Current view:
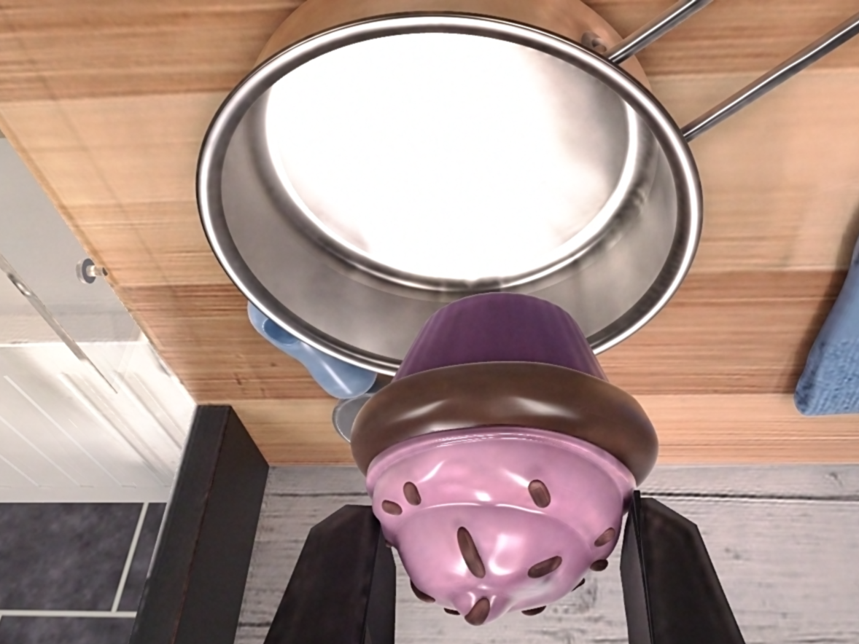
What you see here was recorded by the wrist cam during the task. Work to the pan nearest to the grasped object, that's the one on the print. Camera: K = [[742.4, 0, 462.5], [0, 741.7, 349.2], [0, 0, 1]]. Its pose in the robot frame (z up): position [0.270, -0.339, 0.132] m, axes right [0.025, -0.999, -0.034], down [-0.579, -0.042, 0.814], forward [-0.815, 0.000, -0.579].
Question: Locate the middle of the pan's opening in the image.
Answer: x=443, y=246
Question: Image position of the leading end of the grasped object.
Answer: x=499, y=335
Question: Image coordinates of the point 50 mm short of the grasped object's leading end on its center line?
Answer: x=502, y=602
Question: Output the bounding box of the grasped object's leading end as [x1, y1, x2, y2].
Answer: [419, 287, 579, 375]
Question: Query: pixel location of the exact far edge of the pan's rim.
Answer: x=445, y=372
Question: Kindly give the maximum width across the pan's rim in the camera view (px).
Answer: 465 px
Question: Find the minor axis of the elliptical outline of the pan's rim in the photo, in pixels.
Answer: 335 px
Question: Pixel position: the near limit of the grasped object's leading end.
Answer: x=504, y=286
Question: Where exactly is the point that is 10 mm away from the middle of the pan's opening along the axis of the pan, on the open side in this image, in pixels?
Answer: x=441, y=284
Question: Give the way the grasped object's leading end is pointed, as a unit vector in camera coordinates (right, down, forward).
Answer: [0.02, -0.84, 0.54]
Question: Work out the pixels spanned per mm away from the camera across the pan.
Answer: 3.4
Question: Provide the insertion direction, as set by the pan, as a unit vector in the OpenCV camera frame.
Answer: [0.03, -0.81, 0.58]
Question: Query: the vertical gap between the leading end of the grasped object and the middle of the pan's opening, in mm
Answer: 18.3 mm
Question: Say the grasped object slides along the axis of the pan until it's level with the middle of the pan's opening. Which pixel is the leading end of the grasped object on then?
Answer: x=500, y=263
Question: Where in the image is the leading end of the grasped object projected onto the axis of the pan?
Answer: x=439, y=318
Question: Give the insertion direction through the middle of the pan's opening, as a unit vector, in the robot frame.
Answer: [0.00, 0.00, -1.00]
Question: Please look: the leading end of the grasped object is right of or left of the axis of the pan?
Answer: Right
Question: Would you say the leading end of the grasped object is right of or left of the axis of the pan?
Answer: Right
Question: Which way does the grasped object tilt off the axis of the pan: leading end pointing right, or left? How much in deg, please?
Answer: Left, 1.0 degrees
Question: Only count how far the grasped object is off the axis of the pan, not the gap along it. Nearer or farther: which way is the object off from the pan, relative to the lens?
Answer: Farther
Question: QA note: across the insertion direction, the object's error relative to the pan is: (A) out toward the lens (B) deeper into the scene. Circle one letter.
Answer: B
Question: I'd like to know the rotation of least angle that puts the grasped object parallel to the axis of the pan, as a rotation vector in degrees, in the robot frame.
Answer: [-1, 3, 0]
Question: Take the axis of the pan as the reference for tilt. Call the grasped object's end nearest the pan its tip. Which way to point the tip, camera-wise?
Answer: Away from the camera.
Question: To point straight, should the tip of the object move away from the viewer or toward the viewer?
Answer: away
